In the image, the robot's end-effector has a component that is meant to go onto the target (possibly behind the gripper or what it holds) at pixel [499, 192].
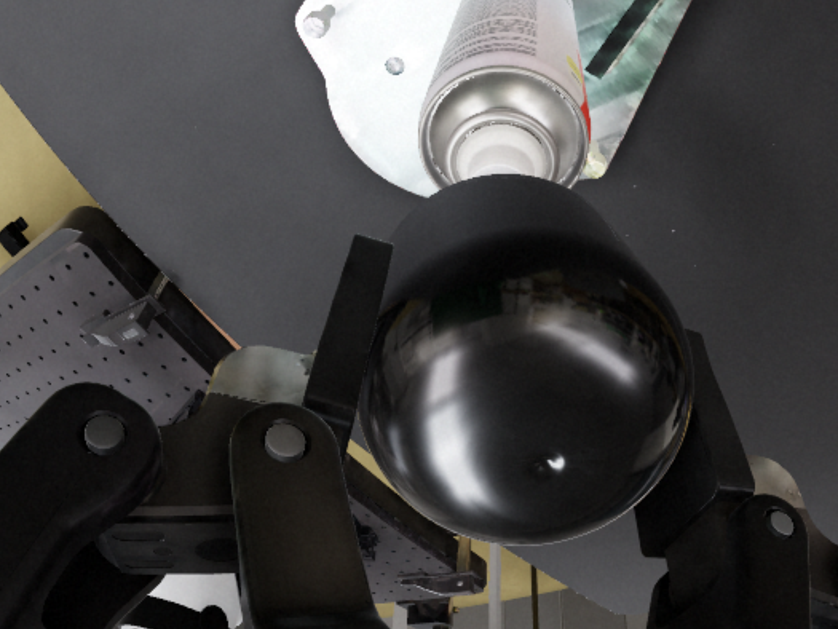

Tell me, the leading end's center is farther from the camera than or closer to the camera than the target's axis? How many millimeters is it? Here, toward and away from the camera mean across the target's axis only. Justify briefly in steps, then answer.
Leading end at [503, 302], target at [499, 192]
Gap along the axis ≈ 44.6 mm
Pushed straight on, it lands at [510, 180]
Its miss has a component of 12.6 px closer to the camera
Scale that way ≈ 3.22 px/mm
Offset = 12.6 / 3.22 = 3.9 mm
So: closer, 3.9 mm
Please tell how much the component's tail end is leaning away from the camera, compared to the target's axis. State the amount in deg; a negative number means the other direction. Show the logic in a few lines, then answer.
If it were straight, the component would be seen about 44° from end-on
It's seen about 24° from end-on
Its tail end leans 44 - 24 = 20° closer to the camera, so its leading end points farther from the camera
So: -20
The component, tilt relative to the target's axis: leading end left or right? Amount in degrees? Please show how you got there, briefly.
Leading end at [503, 302]
50 mm back along its center line: [543, 453]
If it were straight, that would be at [498, 531]
The difference has a component of 39.2 px right
At about 7.11 px/mm, that's 39.2 / 7.11 = 5.5 mm
Its tail end leans asin(5.5 / 50) = 6° that way, so its leading end points left
So: left, 6°
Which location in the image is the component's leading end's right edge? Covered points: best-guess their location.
[629, 302]
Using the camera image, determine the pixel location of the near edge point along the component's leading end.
[506, 173]
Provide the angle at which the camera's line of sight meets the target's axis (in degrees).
34°
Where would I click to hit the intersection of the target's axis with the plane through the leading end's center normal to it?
[490, 314]
